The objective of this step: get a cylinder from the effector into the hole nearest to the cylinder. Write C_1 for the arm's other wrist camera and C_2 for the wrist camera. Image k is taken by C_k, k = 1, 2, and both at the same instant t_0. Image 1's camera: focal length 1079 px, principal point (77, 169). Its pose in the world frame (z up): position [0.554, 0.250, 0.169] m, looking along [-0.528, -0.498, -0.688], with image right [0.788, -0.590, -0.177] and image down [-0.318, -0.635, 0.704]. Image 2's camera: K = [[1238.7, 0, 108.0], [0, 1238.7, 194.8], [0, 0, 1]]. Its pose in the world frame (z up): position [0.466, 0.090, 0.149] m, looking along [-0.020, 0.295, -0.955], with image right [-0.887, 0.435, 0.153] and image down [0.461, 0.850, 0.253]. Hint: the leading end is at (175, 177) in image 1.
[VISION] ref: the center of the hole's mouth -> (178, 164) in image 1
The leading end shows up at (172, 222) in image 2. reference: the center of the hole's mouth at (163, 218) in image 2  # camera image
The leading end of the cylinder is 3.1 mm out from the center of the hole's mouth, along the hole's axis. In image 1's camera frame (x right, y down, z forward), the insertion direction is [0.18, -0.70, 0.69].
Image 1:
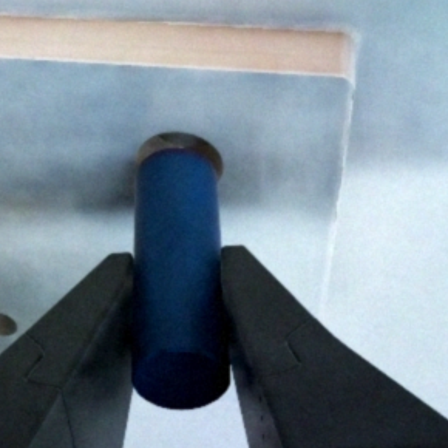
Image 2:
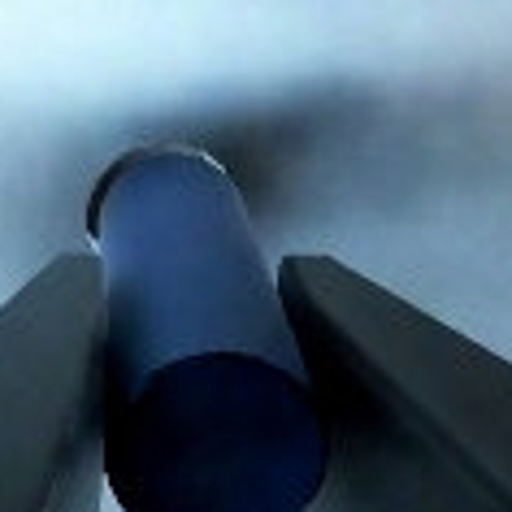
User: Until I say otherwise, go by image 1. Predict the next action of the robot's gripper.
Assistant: Tilt the cylinder's back end 7° left and 5° farther from the camera, pivoting on its leading end. Then slide it straight in.
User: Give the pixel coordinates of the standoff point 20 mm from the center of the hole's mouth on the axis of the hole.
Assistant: (166, 241)
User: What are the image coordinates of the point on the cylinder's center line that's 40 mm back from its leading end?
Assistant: (179, 337)
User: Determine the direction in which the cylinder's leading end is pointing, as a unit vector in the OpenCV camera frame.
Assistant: [0.05, -0.65, 0.75]
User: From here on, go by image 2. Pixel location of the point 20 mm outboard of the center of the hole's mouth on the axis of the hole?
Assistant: (205, 276)
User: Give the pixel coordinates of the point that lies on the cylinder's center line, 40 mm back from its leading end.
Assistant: (205, 397)
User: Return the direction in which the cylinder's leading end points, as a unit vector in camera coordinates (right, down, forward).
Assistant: [-0.02, -0.31, 0.95]
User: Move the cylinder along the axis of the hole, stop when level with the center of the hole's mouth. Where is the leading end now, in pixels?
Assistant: (166, 215)
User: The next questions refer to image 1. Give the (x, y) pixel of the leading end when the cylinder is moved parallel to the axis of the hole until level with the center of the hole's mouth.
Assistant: (177, 165)
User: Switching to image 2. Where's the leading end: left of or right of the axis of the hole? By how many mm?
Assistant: right, 0.3 mm
